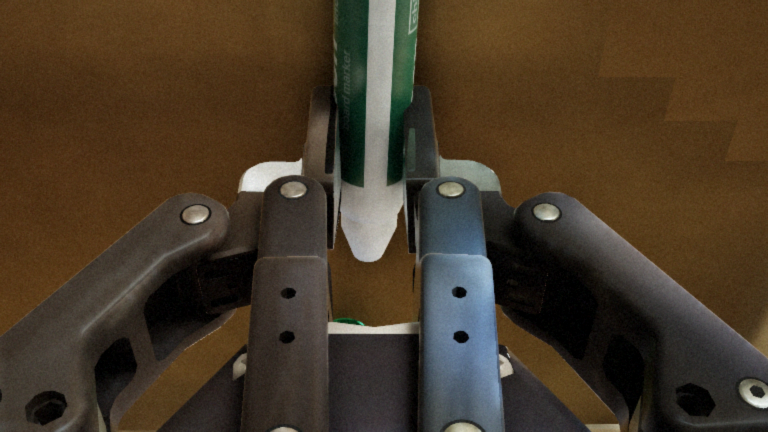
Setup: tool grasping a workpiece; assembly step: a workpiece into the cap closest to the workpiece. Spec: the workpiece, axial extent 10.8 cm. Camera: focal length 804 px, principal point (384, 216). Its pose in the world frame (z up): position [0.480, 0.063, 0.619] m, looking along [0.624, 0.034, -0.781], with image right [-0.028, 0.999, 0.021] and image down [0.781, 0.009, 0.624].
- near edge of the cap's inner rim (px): (343, 356)
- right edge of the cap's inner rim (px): (369, 337)
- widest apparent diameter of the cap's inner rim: 50 px
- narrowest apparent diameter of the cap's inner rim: 37 px
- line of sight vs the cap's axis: 43 deg
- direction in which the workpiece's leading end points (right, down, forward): [-0.04, 0.77, 0.64]
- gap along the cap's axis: 36.0 mm
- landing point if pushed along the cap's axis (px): (365, 343)

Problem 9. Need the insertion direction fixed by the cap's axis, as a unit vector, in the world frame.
[1.00, 0.00, 0.00]

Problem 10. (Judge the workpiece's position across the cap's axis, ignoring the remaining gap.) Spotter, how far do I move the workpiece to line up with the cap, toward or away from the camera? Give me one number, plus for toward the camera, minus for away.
-2.5 mm

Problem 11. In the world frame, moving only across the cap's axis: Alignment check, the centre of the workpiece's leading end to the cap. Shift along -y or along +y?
-y

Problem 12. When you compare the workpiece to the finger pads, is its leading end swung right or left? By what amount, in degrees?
1 deg left

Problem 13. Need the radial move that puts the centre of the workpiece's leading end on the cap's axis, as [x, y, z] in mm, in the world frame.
[0.0, -6.4, -2.5]

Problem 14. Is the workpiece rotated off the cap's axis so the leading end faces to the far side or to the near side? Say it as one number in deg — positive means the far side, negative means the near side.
1
